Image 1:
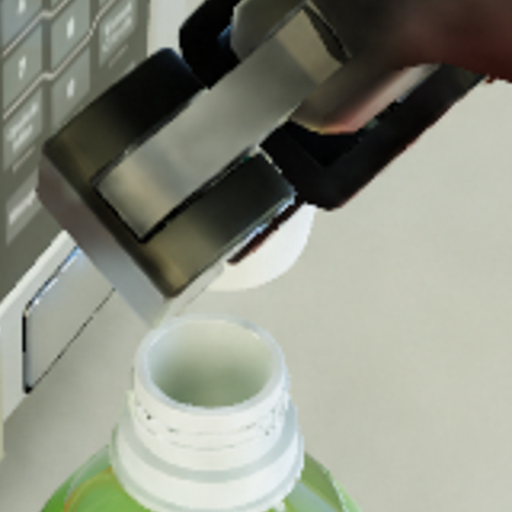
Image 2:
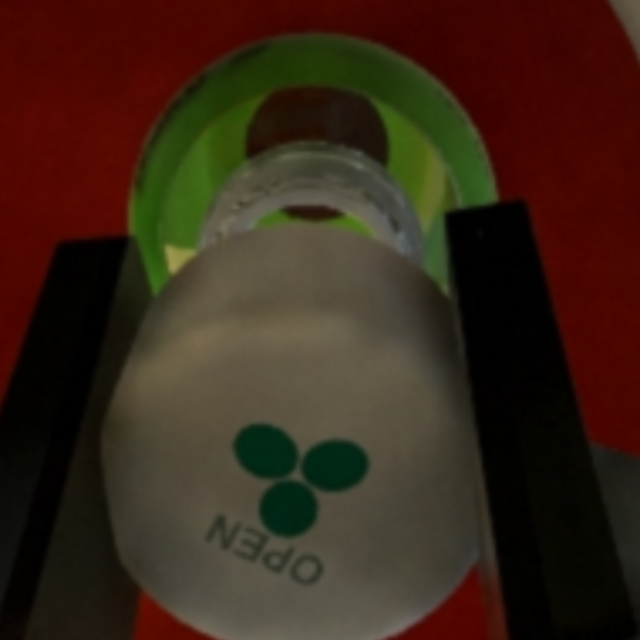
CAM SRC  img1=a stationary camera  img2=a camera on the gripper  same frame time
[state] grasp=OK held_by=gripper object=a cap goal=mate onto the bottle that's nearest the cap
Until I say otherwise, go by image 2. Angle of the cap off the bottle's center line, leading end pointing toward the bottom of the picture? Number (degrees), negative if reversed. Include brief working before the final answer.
Leading end at [303, 372]
10 mm back along its center line: [297, 439]
If it were straight, that would be at [300, 410]
The difference has a component of 30.0 px toward the bottom of the picture
At about 12.41 px/mm, that's 30.0 / 12.41 = 2.4 mm
Its rear end leans asin(2.4 / 10) = 14° that way, so its leading end points toward the top of the picture
Answer: -14
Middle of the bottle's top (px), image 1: [209, 363]
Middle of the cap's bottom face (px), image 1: [214, 217]
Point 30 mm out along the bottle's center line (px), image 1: [213, 229]
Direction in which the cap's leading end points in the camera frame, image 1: [-0.09, 0.59, 0.80]
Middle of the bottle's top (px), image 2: [309, 288]
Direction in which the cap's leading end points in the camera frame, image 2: [0.05, -0.27, 0.96]
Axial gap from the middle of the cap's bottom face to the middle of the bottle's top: 32.9 mm
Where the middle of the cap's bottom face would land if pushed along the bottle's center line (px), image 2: [308, 290]
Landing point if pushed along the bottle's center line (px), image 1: [209, 364]
